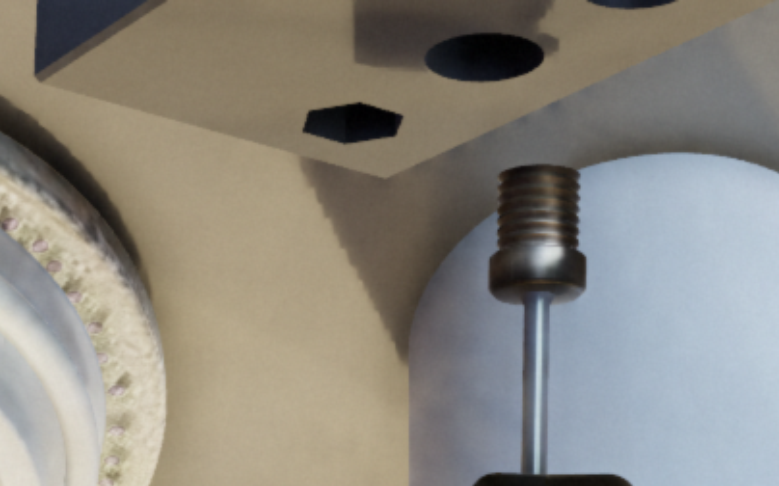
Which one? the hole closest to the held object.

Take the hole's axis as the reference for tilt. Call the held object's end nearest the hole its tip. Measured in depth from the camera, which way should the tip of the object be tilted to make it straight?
Away from the camera

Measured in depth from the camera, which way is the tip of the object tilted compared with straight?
Toward the camera

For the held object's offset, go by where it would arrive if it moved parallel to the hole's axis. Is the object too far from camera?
No

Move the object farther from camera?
Yes

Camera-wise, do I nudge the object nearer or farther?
farther

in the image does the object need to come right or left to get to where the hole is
left

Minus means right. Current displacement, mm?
-4.4 mm

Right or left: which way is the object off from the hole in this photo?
It's off to the right.
